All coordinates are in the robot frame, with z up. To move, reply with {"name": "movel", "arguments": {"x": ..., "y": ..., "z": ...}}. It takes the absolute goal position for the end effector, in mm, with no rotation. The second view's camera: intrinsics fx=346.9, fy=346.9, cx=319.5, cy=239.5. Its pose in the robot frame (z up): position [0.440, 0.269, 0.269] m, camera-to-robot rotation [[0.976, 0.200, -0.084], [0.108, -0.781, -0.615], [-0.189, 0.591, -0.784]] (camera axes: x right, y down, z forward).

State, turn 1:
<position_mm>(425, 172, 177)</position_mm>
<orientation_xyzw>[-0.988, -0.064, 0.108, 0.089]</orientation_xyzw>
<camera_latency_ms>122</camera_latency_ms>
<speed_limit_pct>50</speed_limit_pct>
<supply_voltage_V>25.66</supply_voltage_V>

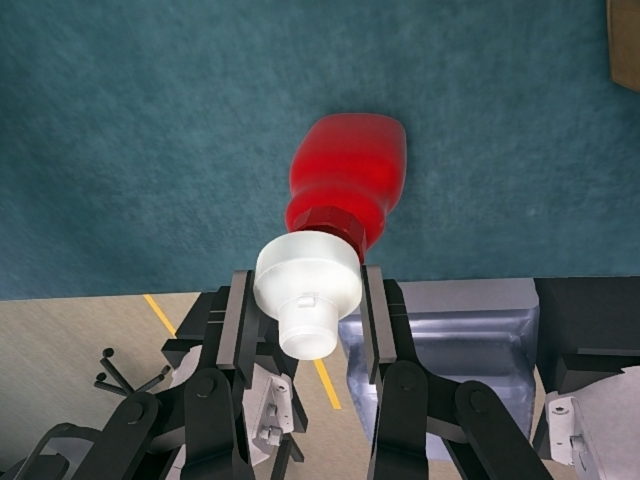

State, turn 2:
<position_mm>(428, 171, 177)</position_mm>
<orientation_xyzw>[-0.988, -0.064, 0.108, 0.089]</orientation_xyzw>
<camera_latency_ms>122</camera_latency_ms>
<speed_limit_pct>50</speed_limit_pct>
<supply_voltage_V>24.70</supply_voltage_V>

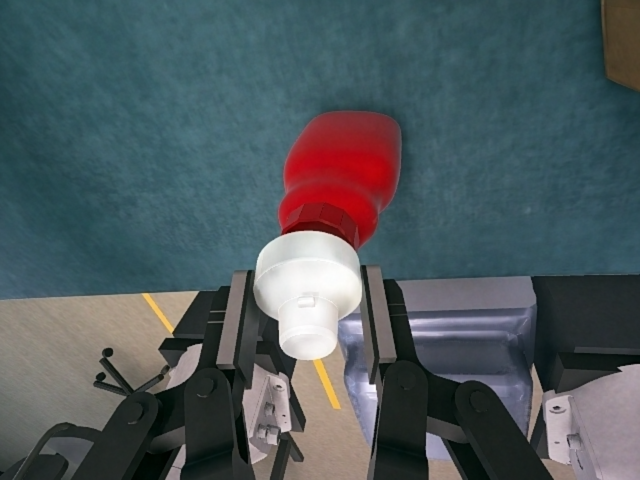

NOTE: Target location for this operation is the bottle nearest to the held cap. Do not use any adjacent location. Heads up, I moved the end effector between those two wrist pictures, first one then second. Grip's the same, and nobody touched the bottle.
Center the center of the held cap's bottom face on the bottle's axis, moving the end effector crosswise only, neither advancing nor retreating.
{"name": "movel", "arguments": {"x": 429, "y": 168, "z": 177}}

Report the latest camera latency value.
122 ms

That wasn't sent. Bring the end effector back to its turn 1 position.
{"name": "movel", "arguments": {"x": 425, "y": 172, "z": 177}}
